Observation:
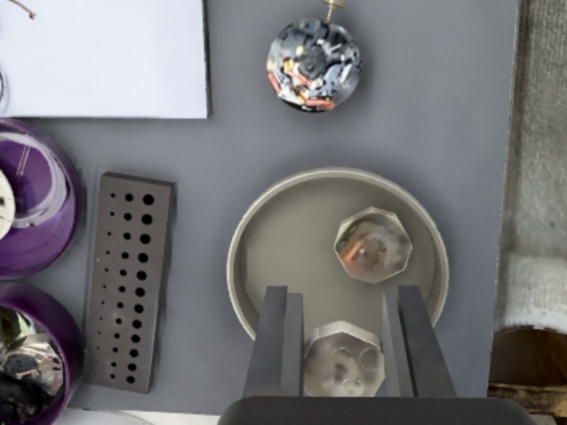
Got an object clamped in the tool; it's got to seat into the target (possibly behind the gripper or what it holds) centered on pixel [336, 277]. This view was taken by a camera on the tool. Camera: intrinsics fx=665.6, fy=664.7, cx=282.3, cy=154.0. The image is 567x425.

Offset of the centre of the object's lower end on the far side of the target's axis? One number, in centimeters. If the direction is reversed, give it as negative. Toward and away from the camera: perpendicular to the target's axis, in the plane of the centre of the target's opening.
-1.0
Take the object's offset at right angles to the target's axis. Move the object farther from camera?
Yes
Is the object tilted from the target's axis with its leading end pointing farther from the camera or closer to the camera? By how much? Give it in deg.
4° closer
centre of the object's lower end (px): (341,359)
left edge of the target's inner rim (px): (233,278)
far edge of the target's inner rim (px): (338,372)
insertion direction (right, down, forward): [0.07, -0.21, 0.98]
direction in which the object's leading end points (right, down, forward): [0.05, -0.28, 0.96]
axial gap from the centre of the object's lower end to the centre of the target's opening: 6.9 cm
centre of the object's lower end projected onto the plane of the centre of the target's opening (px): (338,245)
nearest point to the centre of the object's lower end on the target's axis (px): (338,405)
